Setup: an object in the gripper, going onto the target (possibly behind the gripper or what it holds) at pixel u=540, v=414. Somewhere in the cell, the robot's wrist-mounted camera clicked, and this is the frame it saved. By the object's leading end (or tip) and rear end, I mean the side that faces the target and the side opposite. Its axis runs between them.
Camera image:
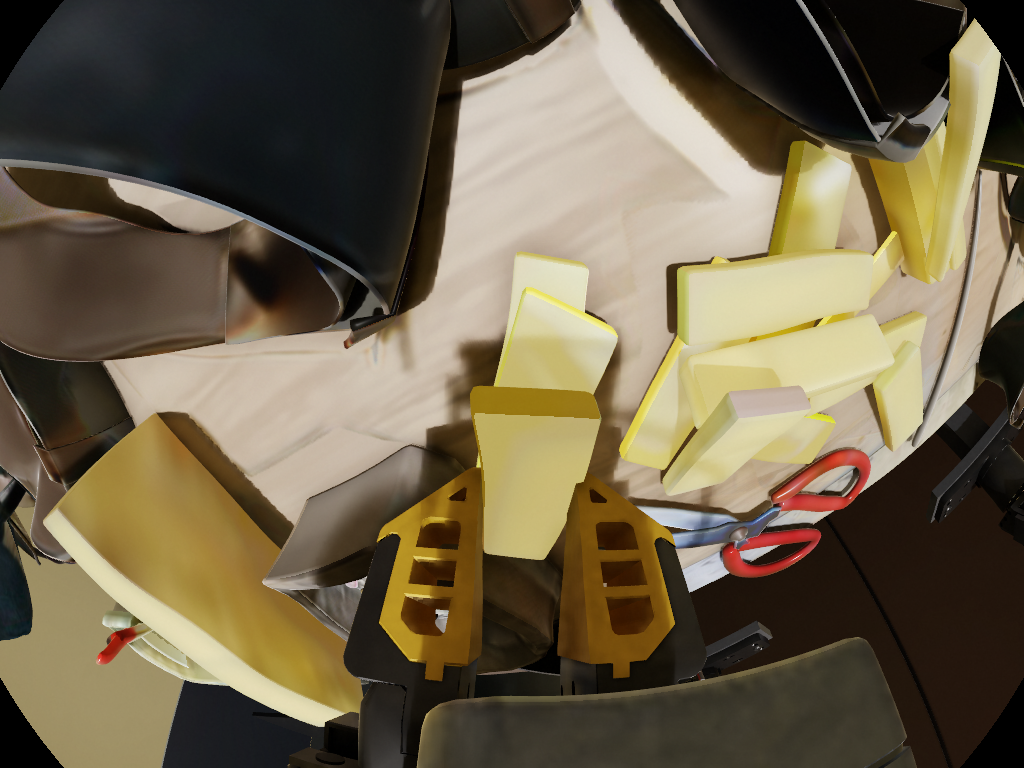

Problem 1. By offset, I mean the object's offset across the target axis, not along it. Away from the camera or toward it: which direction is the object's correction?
Toward the camera.

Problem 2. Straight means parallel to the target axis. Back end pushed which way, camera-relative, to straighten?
Toward the camera.

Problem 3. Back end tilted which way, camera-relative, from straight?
Away from the camera.

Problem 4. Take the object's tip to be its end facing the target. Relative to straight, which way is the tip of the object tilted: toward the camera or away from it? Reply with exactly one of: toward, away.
toward

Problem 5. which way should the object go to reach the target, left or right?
right

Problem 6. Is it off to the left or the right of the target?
left

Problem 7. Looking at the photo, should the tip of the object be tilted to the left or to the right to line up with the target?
To the left.

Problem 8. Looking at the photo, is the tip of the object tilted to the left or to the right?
To the right.
